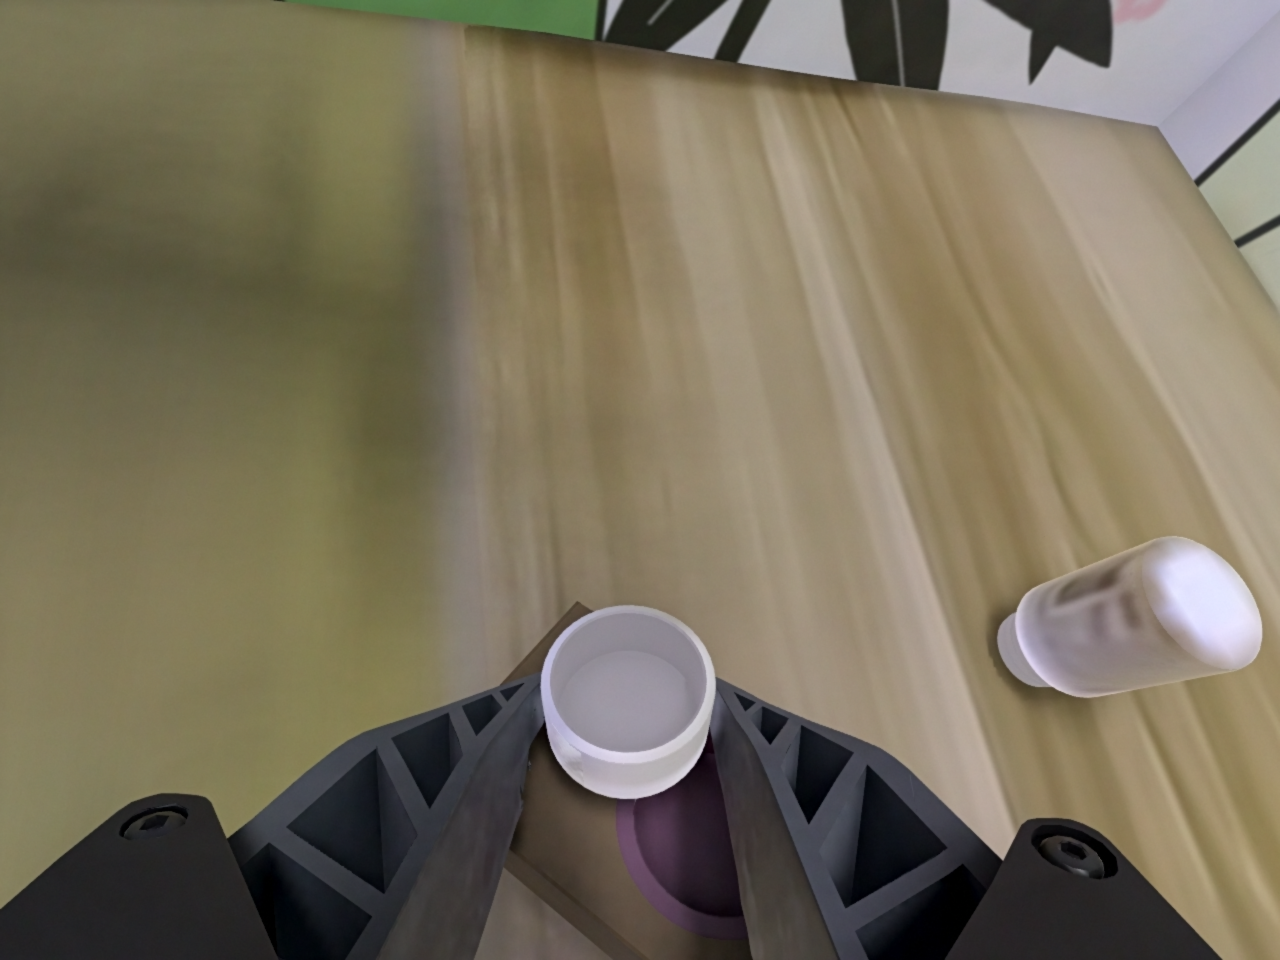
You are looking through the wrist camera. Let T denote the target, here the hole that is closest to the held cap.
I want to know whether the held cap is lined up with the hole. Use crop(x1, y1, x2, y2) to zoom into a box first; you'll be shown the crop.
crop(320, 320, 960, 960)
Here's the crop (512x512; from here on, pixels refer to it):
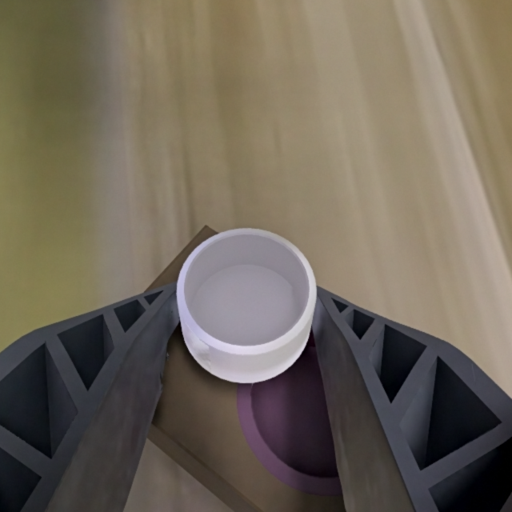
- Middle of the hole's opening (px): (319, 397)
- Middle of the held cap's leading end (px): (246, 318)
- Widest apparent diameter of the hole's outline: 150 px
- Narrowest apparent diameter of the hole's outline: 132 px
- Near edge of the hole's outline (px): (302, 473)
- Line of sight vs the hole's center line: 21 degrees
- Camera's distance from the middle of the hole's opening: 13.1 cm
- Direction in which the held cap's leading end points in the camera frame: [-0.02, 0.72, 0.70]
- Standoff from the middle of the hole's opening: 12.1 mm
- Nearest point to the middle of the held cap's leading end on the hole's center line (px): (328, 376)
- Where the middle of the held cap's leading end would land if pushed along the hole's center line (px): (242, 342)
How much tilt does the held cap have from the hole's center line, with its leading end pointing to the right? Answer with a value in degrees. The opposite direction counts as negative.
3
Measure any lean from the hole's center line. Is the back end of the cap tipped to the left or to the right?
left
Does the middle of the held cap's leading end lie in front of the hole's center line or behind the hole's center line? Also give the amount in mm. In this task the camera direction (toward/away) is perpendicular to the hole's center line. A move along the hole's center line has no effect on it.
Behind, 6.1 mm
